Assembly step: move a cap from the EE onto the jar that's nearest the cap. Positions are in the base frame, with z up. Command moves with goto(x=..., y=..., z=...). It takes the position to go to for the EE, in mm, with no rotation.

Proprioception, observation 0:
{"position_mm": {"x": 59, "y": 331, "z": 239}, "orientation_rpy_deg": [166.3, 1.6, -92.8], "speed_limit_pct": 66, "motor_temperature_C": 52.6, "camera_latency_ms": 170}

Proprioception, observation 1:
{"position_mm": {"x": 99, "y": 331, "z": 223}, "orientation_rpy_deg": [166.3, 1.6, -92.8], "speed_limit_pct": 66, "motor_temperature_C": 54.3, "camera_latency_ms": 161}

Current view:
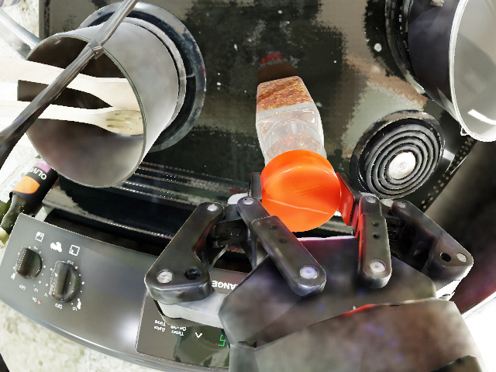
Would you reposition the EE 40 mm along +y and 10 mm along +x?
goto(x=109, y=371, z=223)
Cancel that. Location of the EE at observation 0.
{"x": 59, "y": 331, "z": 239}
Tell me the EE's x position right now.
99
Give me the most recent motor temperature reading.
54.3 C
